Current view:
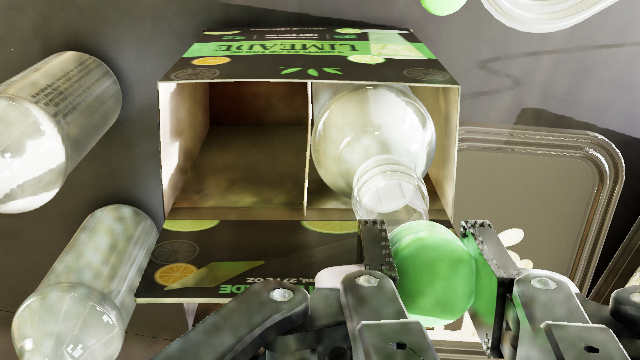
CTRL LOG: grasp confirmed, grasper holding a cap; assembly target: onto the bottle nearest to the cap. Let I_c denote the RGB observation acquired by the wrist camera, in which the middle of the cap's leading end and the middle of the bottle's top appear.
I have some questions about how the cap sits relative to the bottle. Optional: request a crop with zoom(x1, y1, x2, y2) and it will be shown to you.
zoom(320, 160, 520, 360)
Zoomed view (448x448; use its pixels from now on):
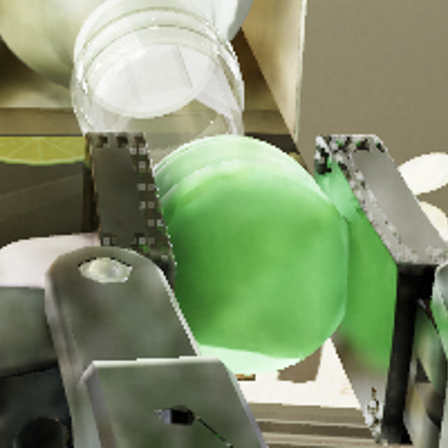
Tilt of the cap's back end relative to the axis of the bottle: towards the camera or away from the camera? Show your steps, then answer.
Leading end at [225, 229]
10 mm back along its center line: [238, 254]
If it were straight, that would be at [240, 274]
The difference has a component of 17.6 px towards the camera
At about 6.78 px/mm, that's 17.6 / 6.78 = 2.6 mm
Its back end leans asin(2.6 / 10) = 15° that way, so its leading end points away from the camera
=> towards
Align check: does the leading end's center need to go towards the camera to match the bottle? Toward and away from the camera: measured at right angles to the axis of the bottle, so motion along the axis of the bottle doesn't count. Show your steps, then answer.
Leading end at [225, 229], bottle at [175, 153]
Gap along the axis ≈ 9.4 mm
Pushed straight on, it lands at [212, 191]
Its miss has a component of 46.7 px away from the camera
Scale that way ≈ 6.37 px/mm
Offset = 46.7 / 6.37 = 7.3 mm
=> yes
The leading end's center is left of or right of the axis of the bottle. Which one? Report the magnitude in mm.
right, 3.2 mm
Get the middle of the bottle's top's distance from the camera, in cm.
17.5 cm
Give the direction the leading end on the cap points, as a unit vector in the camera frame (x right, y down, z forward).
[0.01, -0.17, 0.99]
